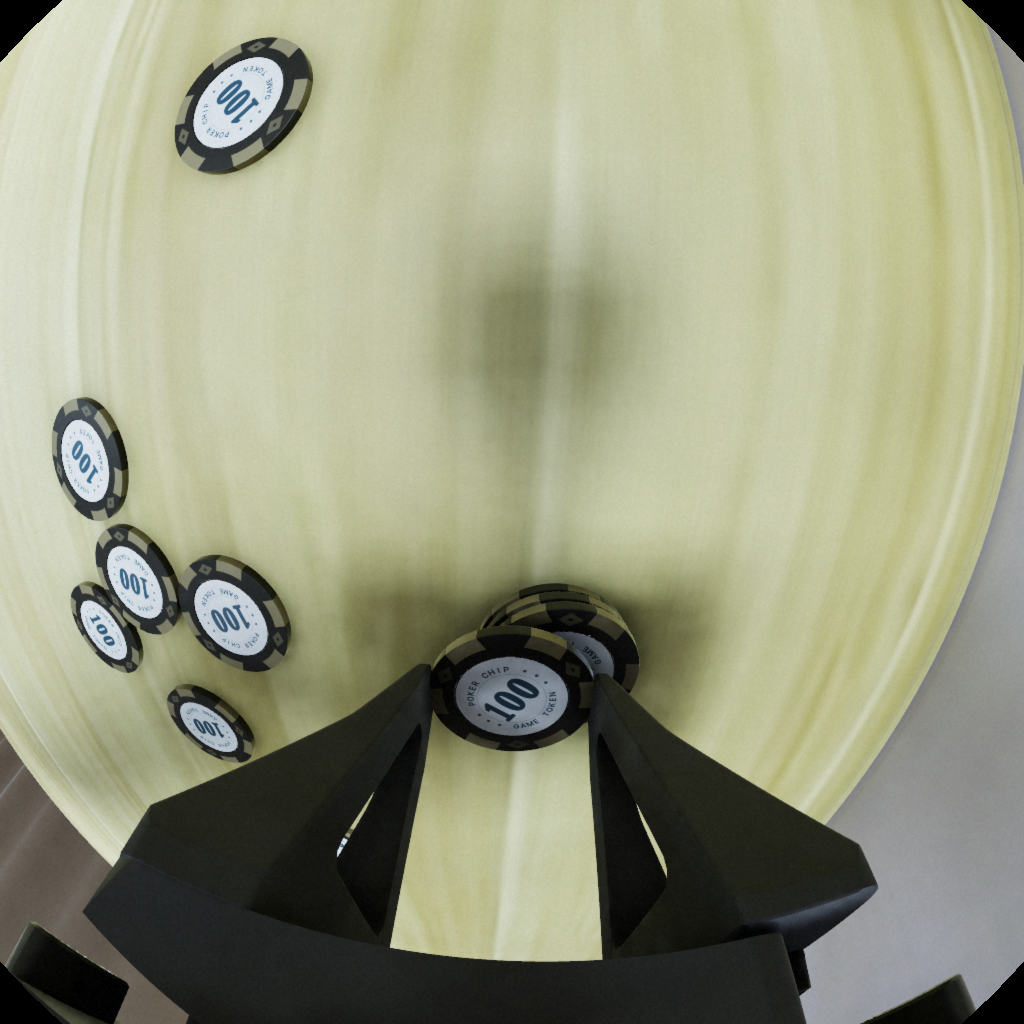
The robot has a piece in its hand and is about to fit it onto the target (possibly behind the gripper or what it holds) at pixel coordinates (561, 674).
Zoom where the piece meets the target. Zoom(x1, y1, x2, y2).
zoom(290, 460, 760, 930)
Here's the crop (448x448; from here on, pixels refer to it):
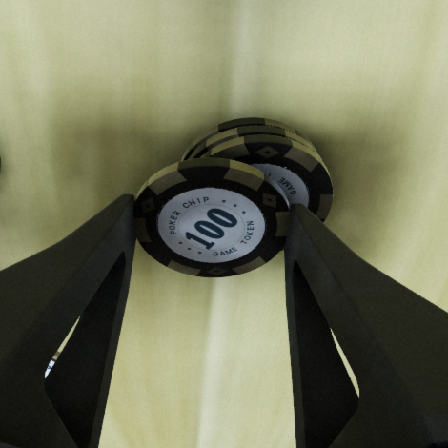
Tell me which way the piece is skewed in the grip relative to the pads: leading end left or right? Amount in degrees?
0 deg
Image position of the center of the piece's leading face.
(211, 219)
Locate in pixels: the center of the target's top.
(258, 204)
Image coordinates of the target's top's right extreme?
(333, 200)
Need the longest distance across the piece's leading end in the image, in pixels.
157 px
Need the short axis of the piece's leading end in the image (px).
112 px
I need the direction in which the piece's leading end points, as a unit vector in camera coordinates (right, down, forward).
[0.03, -0.37, 0.93]
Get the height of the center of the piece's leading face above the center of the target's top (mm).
5 mm
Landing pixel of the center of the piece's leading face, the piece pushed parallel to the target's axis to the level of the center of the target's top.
(212, 207)
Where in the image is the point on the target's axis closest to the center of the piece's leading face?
(259, 216)
